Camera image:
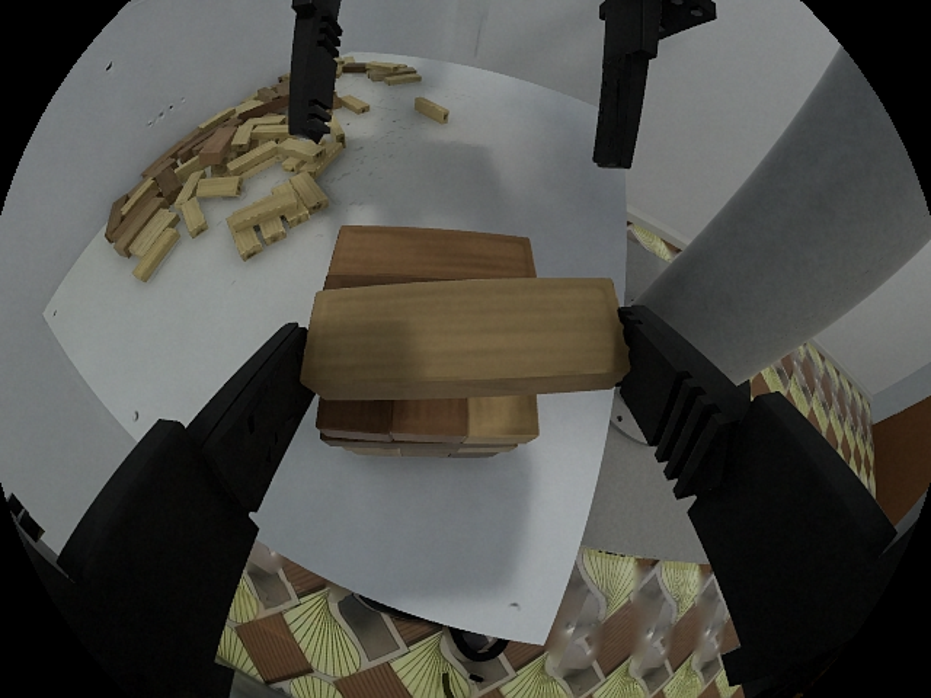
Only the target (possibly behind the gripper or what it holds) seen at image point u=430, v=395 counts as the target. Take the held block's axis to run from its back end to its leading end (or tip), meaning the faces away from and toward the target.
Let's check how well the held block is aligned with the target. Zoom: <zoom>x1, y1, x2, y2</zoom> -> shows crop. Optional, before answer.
<zoom>260, 150, 670, 560</zoom>
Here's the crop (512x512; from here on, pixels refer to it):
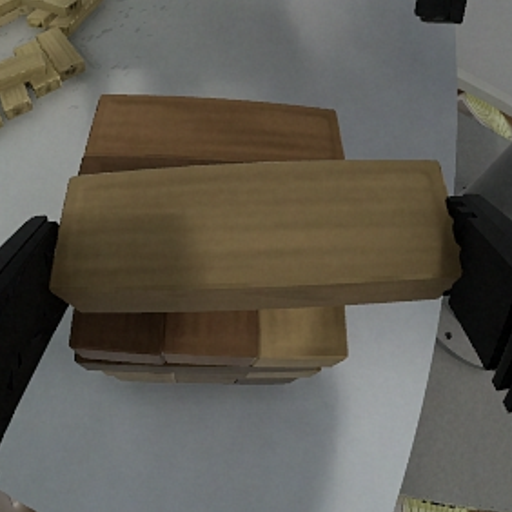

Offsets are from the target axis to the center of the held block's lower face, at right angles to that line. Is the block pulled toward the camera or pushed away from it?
pushed

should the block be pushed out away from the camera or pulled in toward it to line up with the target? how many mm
pulled in toward the camera, 4.3 mm
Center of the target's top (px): [211, 307]

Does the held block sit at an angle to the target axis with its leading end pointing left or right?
Right

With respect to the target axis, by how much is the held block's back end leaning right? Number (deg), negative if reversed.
-10

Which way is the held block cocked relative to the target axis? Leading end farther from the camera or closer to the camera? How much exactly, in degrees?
4° farther
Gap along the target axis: 2.48 cm
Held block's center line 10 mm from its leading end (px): [254, 227]
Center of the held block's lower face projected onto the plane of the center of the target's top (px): [241, 297]

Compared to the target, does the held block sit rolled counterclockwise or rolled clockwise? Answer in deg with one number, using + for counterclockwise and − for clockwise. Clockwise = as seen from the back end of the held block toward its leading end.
1
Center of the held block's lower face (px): [256, 252]
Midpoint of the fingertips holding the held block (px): [255, 245]
